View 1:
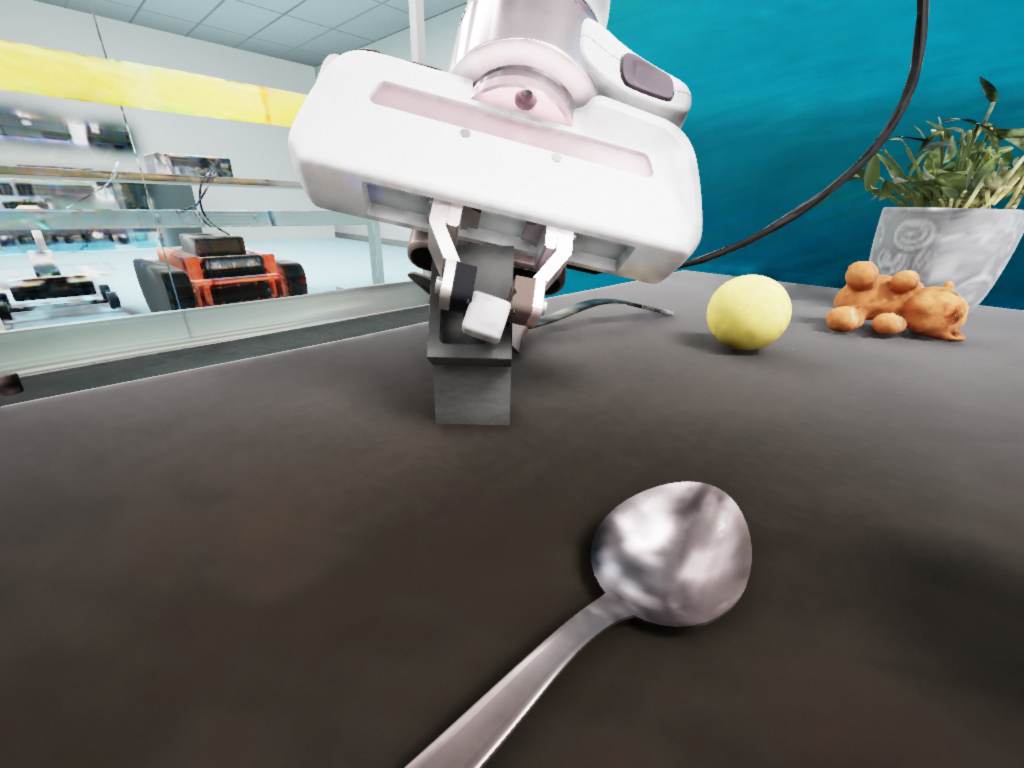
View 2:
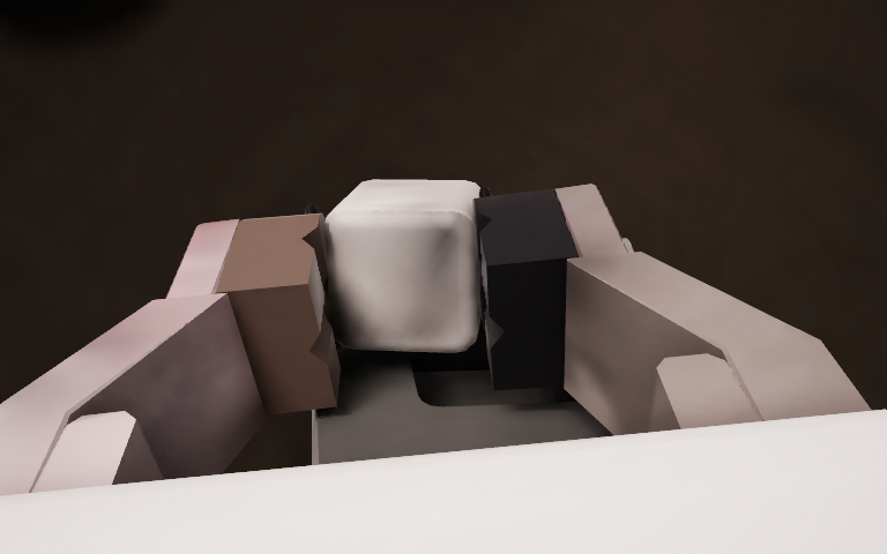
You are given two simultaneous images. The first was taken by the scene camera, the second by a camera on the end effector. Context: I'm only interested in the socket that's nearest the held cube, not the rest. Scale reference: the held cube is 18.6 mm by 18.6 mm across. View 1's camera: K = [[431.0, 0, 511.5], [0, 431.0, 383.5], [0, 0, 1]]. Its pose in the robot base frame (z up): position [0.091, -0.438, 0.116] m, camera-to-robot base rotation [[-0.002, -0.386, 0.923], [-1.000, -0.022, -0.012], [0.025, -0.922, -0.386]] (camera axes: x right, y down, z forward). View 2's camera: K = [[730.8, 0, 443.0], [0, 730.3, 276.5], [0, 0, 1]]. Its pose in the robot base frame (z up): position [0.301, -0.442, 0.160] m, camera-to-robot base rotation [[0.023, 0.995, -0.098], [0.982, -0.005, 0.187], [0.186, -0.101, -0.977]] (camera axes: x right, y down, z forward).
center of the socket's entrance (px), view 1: (463, 320)
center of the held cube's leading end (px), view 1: (485, 321)
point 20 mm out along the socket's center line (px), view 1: (459, 307)
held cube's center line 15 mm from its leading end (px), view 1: (486, 315)
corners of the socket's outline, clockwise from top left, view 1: (441, 297), (488, 298), (486, 344), (439, 343)
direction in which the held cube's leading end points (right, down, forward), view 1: [-0.09, 0.04, 1.00]
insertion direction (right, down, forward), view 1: [-0.01, 0.16, 0.99]
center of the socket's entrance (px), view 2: (493, 353)
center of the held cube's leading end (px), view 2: (414, 326)
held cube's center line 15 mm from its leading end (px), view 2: (410, 219)
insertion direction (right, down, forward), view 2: [-0.08, 0.90, 0.43]
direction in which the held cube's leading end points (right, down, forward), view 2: [0.02, 0.94, 0.34]
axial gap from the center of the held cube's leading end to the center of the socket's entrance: 4 mm
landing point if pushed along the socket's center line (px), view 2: (412, 350)
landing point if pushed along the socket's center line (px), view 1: (486, 324)
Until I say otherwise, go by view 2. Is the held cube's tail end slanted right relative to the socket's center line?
no
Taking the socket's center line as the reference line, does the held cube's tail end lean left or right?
left
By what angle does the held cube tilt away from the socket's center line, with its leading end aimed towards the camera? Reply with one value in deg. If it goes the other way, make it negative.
6
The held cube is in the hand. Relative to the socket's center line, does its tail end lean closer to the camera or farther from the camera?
farther
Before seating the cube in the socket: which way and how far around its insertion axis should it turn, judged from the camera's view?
counterclockwise 17°
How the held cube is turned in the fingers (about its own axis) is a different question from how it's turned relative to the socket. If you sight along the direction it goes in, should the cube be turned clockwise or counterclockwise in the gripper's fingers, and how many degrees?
Counterclockwise, 9 degrees
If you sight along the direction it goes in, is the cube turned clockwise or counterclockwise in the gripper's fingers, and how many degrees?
Clockwise, 9 degrees
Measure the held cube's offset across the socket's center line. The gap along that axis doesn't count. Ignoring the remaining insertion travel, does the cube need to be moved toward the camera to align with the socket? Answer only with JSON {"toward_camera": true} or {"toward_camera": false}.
{"toward_camera": false}
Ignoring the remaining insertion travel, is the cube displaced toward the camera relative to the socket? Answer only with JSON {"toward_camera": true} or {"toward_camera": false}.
{"toward_camera": true}
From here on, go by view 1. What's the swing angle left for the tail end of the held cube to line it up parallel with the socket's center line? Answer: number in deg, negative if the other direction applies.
3
